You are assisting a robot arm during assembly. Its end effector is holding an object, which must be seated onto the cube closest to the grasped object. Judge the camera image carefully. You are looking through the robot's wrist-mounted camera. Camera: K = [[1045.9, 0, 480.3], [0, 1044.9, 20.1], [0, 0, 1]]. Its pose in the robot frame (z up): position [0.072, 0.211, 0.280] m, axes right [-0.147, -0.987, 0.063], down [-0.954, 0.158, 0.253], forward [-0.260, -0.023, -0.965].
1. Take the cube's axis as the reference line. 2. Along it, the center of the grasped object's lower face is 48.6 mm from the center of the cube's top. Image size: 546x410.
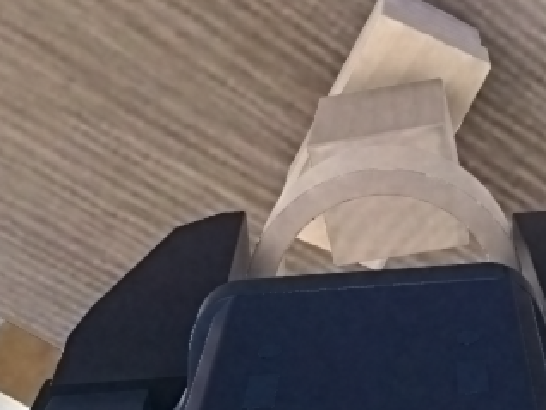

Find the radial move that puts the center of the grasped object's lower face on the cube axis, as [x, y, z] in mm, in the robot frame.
[-9.0, 2.5, 0.0]
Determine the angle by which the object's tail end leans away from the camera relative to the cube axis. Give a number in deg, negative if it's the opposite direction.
-8
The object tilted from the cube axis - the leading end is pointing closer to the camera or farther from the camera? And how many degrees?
Farther, 8 degrees
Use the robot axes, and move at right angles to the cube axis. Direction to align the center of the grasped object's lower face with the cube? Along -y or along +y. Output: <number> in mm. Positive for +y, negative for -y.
2.5
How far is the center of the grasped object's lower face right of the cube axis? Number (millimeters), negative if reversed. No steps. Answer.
0.5
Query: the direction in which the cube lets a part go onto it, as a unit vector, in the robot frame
[0.00, 0.00, -1.00]
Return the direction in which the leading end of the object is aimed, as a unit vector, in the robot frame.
[-0.14, 0.03, -0.99]
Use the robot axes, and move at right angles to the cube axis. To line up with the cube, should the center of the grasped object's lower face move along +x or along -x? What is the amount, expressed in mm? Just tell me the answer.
-x, 9.0 mm
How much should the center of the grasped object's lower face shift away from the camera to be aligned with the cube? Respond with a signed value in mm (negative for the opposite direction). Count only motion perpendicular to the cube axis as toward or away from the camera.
9.4
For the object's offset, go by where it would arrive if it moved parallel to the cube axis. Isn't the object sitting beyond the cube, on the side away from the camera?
No
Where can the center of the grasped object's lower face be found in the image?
(388, 268)
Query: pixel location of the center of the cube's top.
(388, 197)
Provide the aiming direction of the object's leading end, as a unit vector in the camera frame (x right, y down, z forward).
[-0.07, -0.11, 0.99]
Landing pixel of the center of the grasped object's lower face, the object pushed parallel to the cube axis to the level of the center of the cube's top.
(393, 155)
